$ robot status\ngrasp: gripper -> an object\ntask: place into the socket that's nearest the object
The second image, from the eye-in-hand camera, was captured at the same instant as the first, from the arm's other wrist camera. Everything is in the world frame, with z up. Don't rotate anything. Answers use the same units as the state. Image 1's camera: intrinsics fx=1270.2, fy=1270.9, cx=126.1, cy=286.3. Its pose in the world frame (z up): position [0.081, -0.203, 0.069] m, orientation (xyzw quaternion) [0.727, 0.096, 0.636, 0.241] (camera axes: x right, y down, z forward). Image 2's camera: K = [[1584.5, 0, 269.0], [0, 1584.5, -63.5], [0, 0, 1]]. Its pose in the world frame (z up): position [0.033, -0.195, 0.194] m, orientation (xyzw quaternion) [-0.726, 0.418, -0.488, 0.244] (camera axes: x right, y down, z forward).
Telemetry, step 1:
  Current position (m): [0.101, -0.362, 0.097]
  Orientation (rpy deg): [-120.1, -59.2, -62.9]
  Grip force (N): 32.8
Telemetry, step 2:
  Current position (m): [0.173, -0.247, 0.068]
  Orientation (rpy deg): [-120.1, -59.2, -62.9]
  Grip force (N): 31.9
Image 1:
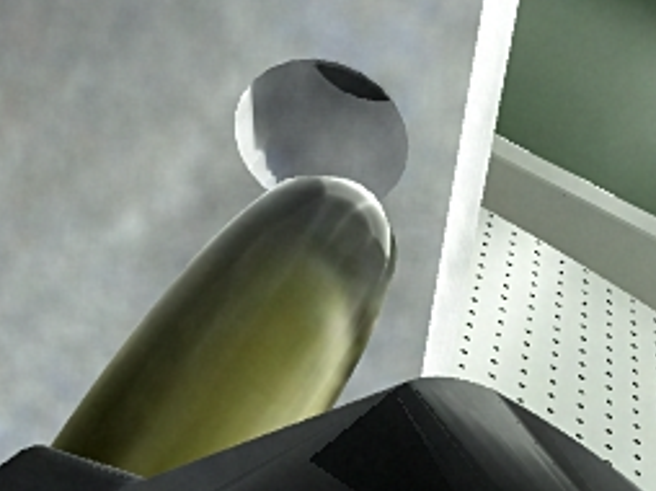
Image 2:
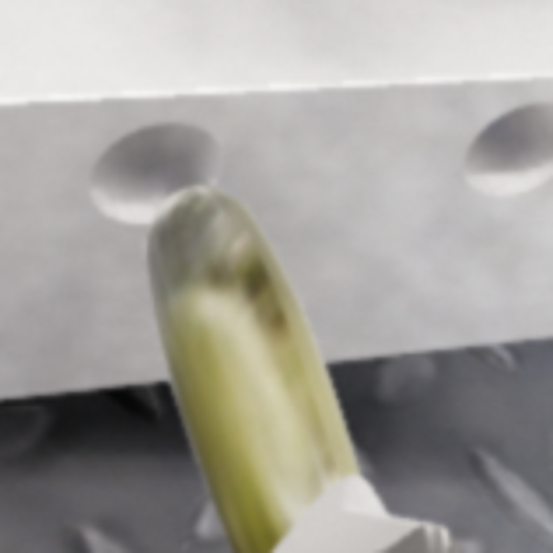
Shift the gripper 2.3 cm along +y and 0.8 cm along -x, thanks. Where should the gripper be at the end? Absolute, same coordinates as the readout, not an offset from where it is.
[0.165, -0.224, 0.068]
